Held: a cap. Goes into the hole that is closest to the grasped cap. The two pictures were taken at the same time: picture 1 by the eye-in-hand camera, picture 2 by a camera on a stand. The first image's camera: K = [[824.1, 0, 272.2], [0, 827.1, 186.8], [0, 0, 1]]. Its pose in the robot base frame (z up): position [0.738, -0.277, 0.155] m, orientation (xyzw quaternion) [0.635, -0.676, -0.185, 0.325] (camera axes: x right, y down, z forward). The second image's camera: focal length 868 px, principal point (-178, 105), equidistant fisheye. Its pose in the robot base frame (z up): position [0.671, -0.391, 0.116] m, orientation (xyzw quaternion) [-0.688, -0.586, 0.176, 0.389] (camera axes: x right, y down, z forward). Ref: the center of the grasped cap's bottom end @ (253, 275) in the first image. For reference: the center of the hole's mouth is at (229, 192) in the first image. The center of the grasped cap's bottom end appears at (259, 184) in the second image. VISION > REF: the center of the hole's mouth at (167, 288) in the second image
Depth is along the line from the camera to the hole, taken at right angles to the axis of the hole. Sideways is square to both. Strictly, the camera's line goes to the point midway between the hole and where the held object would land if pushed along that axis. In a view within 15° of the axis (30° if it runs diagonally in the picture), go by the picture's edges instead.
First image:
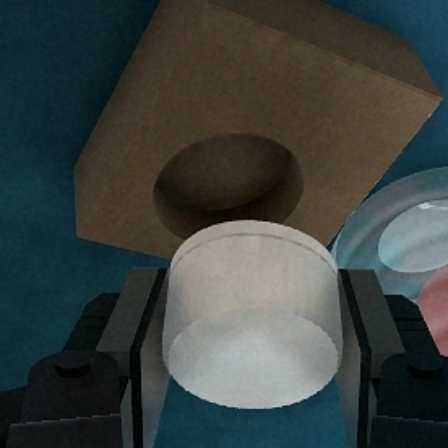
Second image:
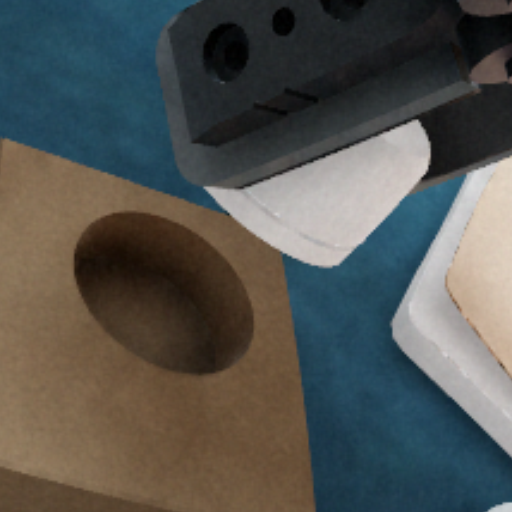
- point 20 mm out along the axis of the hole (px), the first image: (246, 258)
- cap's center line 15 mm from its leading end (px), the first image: (253, 337)
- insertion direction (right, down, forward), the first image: [-0.20, -0.66, 0.72]
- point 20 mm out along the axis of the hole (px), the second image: (230, 204)
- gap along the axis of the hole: 26.6 mm
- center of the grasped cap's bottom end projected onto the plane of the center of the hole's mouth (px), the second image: (172, 299)
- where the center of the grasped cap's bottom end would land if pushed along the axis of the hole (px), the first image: (230, 184)

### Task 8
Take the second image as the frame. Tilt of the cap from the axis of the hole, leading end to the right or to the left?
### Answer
left

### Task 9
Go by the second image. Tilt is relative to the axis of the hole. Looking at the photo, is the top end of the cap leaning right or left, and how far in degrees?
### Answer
Right, 6.1°

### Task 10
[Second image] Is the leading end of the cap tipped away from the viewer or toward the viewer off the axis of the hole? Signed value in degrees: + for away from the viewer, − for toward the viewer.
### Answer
-9.3

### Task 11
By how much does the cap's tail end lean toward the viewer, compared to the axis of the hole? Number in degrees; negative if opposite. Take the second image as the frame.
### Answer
-9.3

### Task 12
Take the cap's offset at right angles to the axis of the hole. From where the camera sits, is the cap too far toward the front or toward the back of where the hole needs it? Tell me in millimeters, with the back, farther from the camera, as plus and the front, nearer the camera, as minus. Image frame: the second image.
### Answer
-1.4 mm

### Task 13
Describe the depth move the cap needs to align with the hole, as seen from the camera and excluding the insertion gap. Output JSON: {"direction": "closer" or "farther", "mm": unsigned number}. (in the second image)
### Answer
{"direction": "farther", "mm": 1.4}
